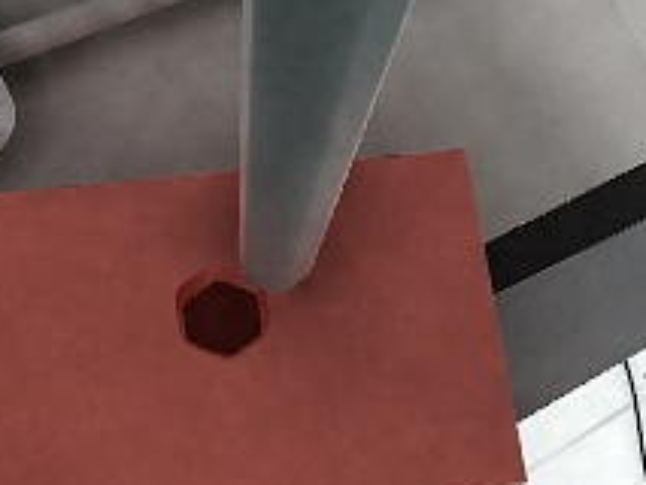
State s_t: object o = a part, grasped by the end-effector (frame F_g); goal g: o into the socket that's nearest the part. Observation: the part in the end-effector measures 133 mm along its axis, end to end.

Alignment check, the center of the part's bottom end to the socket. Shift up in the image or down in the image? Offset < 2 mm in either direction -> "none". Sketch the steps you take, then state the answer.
Leading end at (274, 259), socket at (223, 308)
Gap along the axis ≈ 4.6 mm
Pushed straight in, it lands at (272, 265)
Its miss has a component of 44.7 px up in the image
Scale that way ≈ 8.09 px/mm
Offset = 44.7 / 8.09 = 5.5 mm
Answer: Down
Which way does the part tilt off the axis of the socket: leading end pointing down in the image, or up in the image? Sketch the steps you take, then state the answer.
Leading end at (274, 259)
30 mm back along its center line: (296, 146)
If it were straight, that would be at (304, 193)
The difference has a component of 47.8 px up in the image
At about 12.7 px/mm, that's 47.8 / 12.7 = 3.8 mm
Its tail end leans asin(3.8 / 30) = 7° that way, so its leading end points down in the image
Answer: Down
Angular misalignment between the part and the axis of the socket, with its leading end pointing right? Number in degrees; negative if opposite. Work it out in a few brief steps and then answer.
Leading end at (274, 259)
30 mm back along its center line: (296, 146)
If it were straight, that would be at (304, 193)
The difference has a component of 9.0 px left
At about 13.18 px/mm, that's 9.0 / 13.18 = 0.7 mm
Its tail end leans asin(0.7 / 30) = 1° that way, so its leading end points right
Answer: 1
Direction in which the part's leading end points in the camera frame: [-0.18, 0.29, 0.94]
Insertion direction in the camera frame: [-0.20, 0.16, 0.97]
